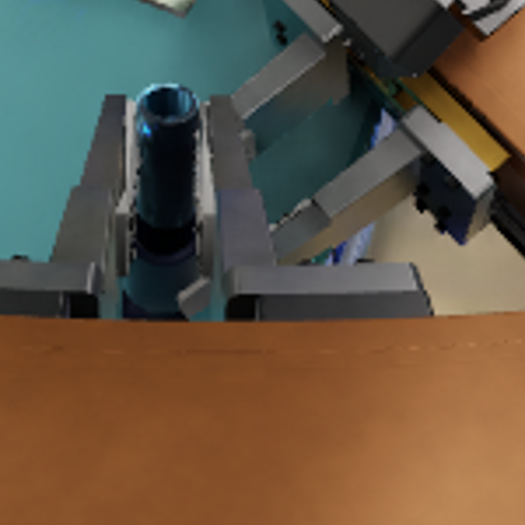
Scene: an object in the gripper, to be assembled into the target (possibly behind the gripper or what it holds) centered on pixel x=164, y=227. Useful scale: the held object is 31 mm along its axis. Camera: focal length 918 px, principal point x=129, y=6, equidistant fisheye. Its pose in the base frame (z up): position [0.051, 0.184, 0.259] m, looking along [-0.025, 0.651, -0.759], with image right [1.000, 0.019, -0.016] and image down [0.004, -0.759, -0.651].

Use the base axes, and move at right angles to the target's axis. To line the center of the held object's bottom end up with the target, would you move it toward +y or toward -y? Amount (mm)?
0 mm
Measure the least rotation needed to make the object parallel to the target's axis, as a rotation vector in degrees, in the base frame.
[14, 1, 0]
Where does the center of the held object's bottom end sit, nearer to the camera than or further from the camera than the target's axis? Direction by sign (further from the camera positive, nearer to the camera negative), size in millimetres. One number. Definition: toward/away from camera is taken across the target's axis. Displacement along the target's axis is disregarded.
0
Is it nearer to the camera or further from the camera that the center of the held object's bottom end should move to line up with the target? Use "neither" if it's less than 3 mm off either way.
neither
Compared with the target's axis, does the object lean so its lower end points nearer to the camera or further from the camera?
Nearer
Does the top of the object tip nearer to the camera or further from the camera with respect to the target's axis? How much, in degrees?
14° further
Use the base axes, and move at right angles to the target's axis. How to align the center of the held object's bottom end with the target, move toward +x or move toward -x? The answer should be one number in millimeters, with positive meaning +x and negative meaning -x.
0
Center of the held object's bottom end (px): x=166, y=208
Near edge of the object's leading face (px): x=165, y=230
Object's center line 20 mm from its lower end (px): x=167, y=143
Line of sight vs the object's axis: 42°
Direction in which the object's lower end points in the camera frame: [0.02, 0.82, 0.57]
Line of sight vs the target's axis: 27°
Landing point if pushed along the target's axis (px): x=166, y=226
